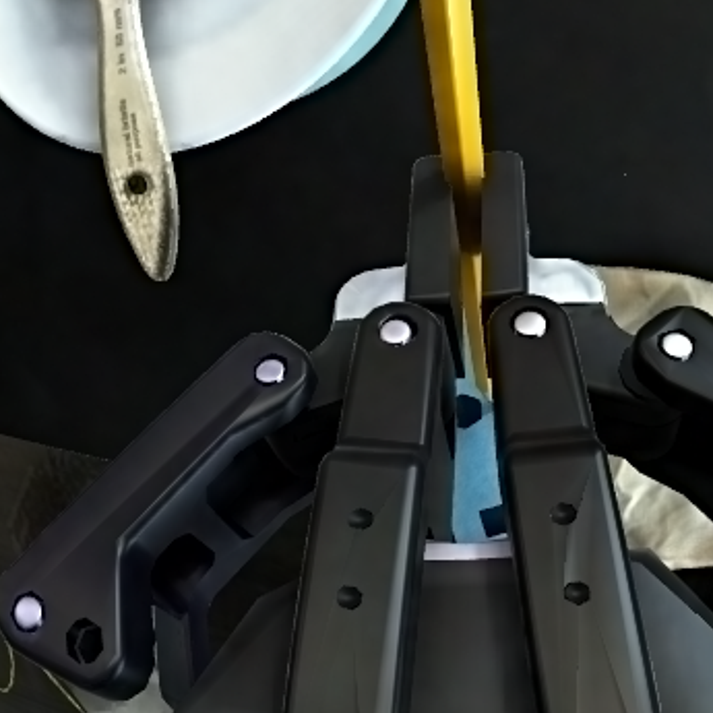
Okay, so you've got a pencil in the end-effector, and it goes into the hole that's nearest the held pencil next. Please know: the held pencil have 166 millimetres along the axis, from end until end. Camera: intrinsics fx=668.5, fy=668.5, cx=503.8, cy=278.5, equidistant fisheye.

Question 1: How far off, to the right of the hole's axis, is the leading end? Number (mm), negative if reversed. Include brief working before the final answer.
Leading end at (490, 401), hole at (463, 411)
Gap along the axis ≈ 0.4 mm
Pushed straight in, it lands at (490, 402)
Its miss has a component of 28.4 px to the right
Scale that way ≈ 3.35 px/mm
Offset = 28.4 / 3.35 = 8.5 mm
Final answer: 8.5
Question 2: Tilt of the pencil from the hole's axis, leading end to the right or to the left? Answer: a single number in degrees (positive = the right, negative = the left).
0
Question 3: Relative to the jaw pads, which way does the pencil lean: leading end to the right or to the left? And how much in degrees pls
0°
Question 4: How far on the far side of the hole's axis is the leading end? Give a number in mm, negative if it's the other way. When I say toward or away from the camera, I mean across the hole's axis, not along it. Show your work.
Leading end at (490, 401), hole at (463, 411)
Gap along the axis ≈ 0.4 mm
Pushed straight in, it lands at (490, 402)
Its miss has a component of 4.0 px further from the camera
Scale that way ≈ 2.86 px/mm
Offset = 4.0 / 2.86 = 1.4 mm
Final answer: 1.4
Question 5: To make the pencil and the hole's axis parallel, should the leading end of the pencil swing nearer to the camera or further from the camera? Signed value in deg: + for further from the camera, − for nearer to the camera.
-6
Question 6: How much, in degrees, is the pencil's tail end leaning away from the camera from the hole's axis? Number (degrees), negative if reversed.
-6
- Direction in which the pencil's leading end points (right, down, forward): [0.03, 0.58, 0.81]
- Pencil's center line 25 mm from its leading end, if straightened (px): (483, 353)
